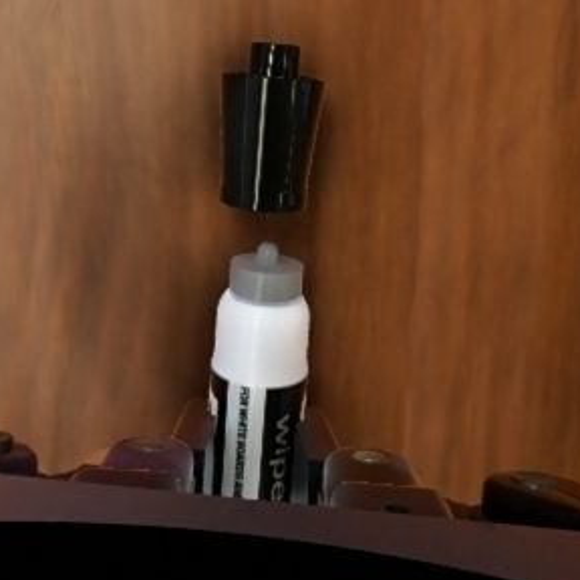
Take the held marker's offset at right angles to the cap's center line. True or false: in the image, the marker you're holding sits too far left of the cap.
False
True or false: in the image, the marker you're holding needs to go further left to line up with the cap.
True
